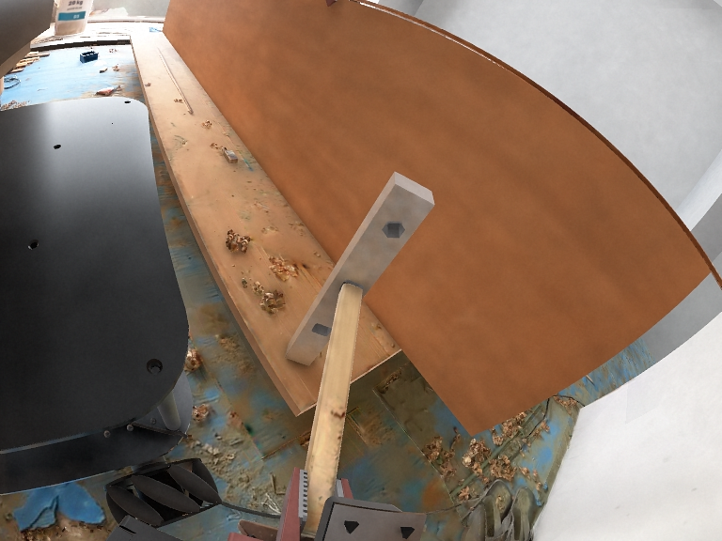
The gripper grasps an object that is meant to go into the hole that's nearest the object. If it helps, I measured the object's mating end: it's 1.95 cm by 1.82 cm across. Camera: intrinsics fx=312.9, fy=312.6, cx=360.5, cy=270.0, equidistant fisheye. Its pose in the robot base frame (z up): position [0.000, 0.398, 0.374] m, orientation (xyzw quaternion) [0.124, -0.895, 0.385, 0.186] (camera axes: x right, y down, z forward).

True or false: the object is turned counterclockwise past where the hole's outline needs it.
True

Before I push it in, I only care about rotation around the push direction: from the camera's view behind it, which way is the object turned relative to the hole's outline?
Counterclockwise

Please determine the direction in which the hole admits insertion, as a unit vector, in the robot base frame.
[0.00, -1.00, 0.00]

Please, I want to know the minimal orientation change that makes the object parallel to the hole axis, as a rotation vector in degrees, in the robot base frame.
[-10, 0, 4]

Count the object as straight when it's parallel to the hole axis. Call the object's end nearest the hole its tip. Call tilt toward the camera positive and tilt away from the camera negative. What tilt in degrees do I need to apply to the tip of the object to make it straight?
+10°

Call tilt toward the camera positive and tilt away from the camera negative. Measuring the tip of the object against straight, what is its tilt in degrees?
-10°

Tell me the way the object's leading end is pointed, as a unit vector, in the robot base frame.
[-0.07, -0.98, -0.17]

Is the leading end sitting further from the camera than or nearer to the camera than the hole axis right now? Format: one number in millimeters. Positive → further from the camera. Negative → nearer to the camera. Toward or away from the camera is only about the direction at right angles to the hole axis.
-0.2

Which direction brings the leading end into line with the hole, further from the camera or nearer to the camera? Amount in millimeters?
0.2 mm further
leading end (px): (350,291)
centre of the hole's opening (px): (351,288)
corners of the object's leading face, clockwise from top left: (345,281), (362,287), (356,300), (339,294)
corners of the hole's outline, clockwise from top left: (345,278), (365,286), (356,298), (337,290)
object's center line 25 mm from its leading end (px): (348,307)
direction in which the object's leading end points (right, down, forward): [0.07, -0.53, 0.85]
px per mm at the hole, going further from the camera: 0.7
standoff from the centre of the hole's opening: 3.7 mm
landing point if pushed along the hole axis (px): (351,288)
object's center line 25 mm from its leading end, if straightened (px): (348,311)
